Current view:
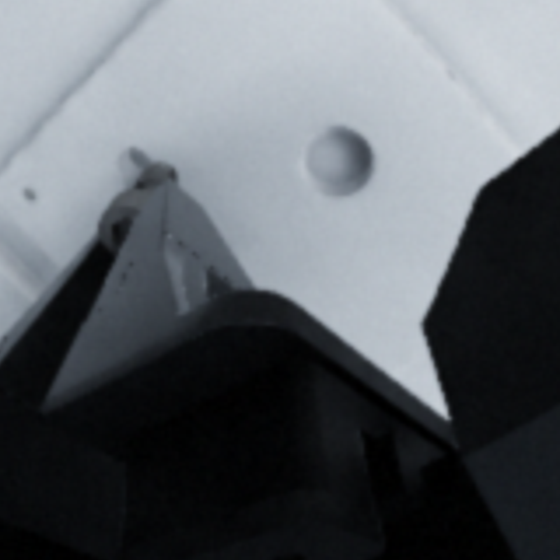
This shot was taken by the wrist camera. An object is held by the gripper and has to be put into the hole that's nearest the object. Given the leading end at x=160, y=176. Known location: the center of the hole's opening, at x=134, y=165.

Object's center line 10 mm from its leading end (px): x=150, y=194
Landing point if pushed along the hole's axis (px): x=171, y=161
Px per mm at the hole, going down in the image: 3.7
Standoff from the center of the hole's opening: 9.5 mm
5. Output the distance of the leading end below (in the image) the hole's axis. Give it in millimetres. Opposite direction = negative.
-2.3
